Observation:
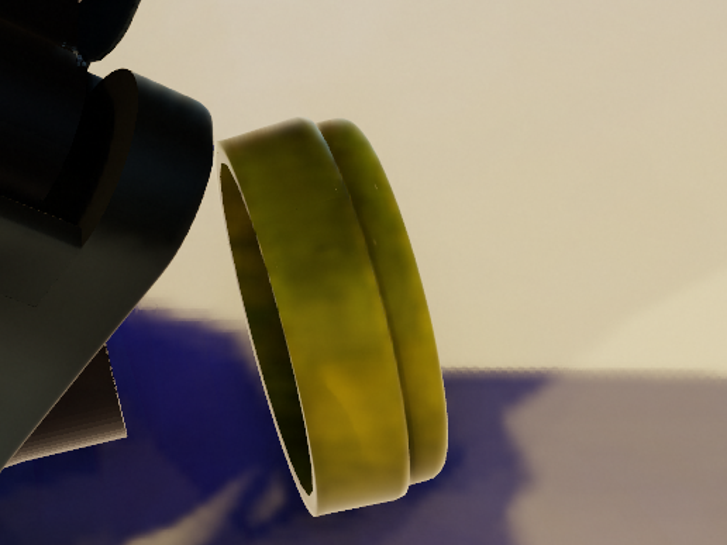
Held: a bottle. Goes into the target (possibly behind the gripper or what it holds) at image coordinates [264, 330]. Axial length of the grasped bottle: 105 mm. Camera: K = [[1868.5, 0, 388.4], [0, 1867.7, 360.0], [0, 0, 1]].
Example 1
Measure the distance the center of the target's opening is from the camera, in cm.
18.9 cm
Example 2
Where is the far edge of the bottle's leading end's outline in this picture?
(95, 298)
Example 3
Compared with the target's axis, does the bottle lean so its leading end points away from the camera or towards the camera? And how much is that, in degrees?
Towards, 1 deg
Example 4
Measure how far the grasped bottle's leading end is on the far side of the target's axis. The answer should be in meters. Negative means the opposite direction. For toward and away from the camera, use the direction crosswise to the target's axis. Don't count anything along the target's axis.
+0.013
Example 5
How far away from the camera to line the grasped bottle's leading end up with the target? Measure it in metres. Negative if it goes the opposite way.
-0.013
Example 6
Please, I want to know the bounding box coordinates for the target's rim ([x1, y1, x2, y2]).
[219, 162, 312, 494]
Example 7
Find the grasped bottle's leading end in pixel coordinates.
(94, 296)
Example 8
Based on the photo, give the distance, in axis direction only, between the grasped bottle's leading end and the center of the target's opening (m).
0.016 m
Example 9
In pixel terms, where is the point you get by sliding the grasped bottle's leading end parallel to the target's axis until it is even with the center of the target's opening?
(235, 260)
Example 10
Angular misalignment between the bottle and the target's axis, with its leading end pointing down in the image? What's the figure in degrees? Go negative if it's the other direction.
+1
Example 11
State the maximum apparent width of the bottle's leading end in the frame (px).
288 px
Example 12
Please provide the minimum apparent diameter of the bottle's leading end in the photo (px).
5 px
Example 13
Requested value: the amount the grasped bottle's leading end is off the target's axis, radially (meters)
0.015 m
